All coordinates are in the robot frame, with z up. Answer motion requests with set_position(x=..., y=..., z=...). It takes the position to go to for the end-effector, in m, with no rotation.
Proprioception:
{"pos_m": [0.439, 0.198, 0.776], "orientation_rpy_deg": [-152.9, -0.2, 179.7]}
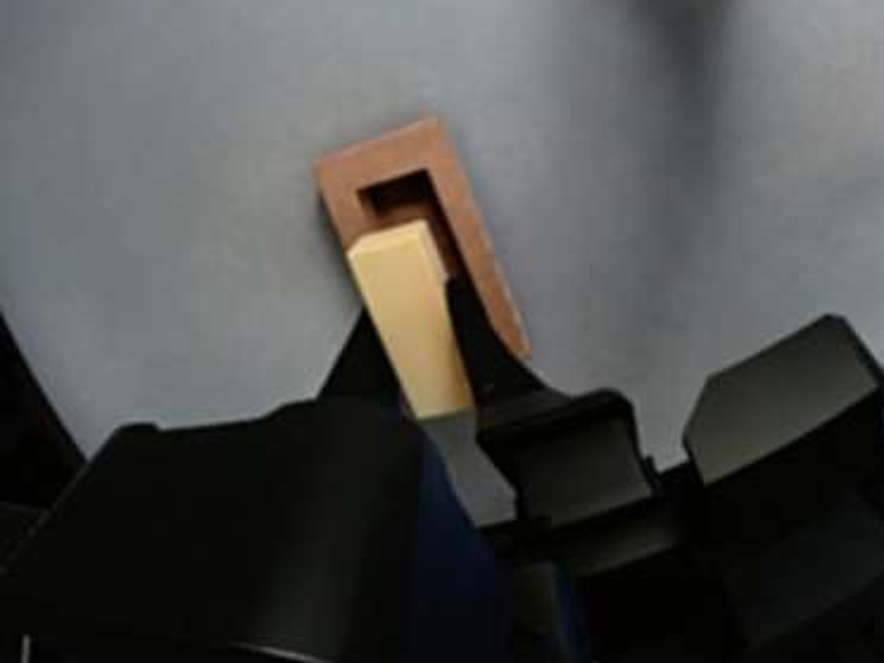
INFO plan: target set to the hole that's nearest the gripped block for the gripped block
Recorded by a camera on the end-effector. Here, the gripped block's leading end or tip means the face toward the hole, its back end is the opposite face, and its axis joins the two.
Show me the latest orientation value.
[-152.9, -0.2, 179.7]
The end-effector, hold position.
set_position(x=0.439, y=0.198, z=0.776)
